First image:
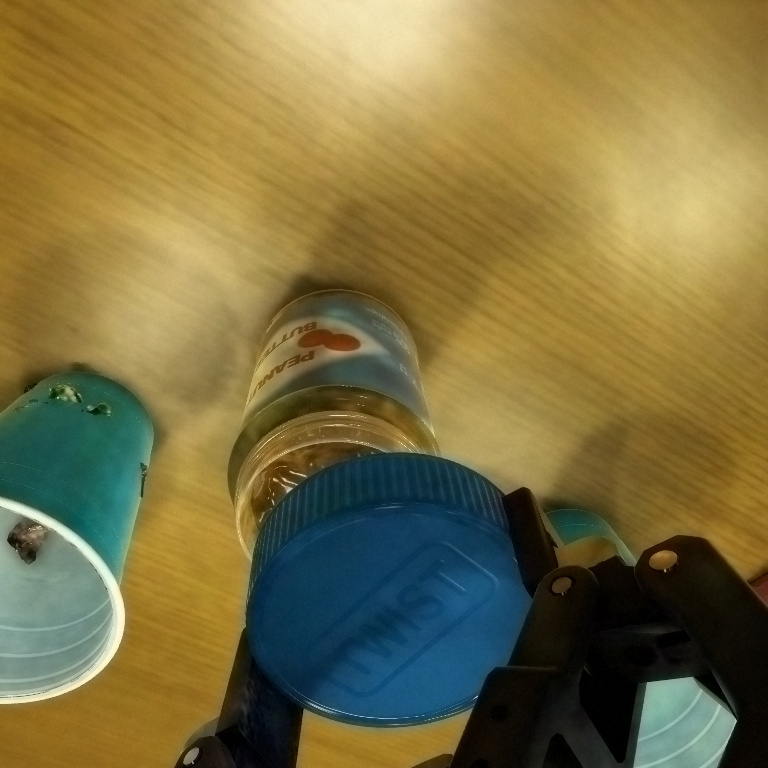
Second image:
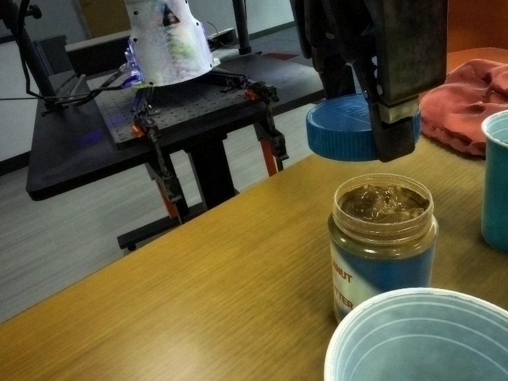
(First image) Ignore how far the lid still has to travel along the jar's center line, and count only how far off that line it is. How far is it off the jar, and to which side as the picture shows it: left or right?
15.3 mm to the right

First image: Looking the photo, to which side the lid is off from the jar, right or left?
Right

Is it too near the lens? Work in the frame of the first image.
Yes

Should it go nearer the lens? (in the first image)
No

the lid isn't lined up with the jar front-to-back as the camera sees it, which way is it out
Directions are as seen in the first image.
forward, toward the camera
